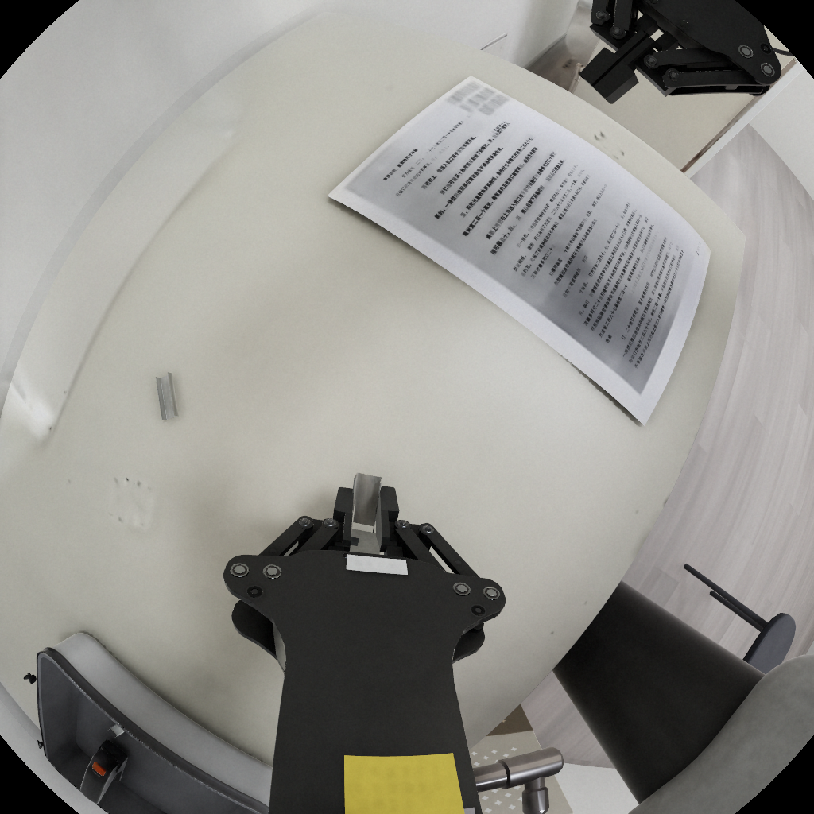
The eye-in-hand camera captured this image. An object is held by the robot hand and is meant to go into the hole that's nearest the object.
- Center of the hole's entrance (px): [345, 539]
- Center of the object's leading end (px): [361, 527]
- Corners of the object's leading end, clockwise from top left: [350, 521], [375, 526], [373, 533], [348, 528]
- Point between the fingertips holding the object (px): [365, 497]
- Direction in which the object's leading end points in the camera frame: [-0.16, 0.96, 0.23]
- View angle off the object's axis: 56 degrees
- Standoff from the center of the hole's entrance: 9.7 mm
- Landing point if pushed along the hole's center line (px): [359, 543]
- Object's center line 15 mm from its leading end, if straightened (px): [365, 501]
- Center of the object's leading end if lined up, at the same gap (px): [347, 523]
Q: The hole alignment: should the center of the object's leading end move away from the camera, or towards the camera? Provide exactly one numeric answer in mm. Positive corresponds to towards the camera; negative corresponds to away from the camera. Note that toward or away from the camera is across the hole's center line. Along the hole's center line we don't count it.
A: -1.2
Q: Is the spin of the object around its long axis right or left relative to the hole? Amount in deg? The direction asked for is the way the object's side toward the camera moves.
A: 2 degrees left
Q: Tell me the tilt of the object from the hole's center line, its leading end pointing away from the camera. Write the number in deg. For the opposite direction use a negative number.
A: +1
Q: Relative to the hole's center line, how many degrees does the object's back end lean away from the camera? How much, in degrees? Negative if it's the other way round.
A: -1
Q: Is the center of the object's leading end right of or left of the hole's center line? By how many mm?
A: 7.4 mm right
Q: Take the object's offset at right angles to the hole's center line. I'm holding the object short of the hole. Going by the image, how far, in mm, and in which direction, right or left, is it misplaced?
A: 7.4 mm, right
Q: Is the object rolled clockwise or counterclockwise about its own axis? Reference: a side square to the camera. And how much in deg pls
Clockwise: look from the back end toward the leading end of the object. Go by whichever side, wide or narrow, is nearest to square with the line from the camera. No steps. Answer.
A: 6 degrees clockwise
